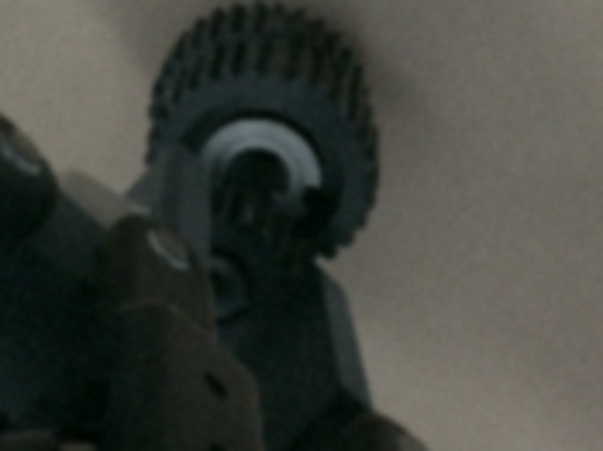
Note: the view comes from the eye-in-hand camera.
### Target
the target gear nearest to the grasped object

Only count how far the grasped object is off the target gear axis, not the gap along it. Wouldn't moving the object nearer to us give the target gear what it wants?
Yes
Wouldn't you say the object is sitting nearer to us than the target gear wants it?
No
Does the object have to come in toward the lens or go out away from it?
in
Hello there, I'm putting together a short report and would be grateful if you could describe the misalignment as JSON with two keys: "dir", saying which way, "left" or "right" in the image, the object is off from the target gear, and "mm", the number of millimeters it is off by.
{"dir": "left", "mm": 2.3}
